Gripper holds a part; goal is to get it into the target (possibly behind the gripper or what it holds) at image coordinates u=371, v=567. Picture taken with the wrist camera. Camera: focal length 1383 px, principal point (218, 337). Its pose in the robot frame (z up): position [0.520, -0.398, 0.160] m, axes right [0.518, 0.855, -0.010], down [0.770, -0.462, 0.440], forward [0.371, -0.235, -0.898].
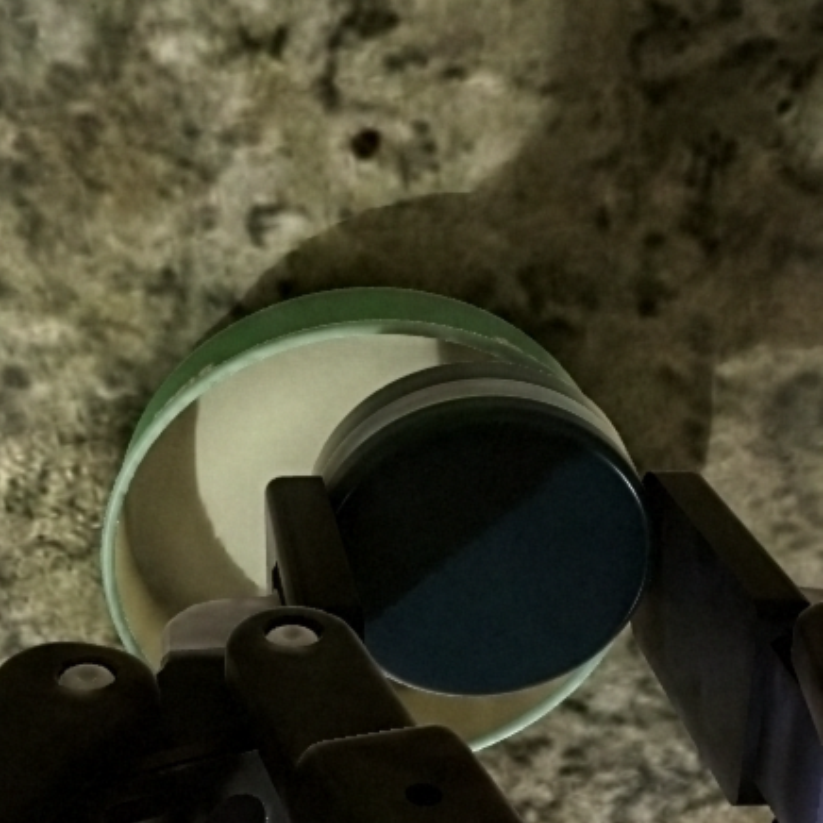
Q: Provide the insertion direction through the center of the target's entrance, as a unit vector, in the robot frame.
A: [0.00, 0.00, -1.00]

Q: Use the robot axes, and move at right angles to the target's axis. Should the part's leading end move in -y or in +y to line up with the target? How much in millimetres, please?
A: -y, 17.1 mm

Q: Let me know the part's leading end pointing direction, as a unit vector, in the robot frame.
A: [0.01, -0.01, -1.00]

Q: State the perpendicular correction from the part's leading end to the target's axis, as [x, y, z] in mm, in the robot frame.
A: [8.2, -17.1, 0.0]

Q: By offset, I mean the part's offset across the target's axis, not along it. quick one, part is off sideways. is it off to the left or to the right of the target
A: to the right

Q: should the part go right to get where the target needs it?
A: no

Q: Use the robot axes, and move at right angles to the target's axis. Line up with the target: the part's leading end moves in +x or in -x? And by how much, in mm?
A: +x, 8.2 mm

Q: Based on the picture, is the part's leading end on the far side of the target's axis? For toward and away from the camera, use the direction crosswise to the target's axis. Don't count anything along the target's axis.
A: No

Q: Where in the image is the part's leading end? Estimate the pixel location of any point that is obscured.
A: (467, 503)

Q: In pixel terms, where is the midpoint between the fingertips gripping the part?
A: (471, 545)

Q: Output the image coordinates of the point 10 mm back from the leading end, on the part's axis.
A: (480, 549)

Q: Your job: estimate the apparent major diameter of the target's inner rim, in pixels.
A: 518 px

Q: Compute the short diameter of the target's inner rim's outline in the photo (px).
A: 424 px

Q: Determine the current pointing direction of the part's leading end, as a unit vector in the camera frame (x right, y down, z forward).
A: [0.01, -0.43, 0.90]

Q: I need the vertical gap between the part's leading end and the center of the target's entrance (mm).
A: 8.6 mm

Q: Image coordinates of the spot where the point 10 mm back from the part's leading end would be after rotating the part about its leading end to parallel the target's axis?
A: (480, 550)
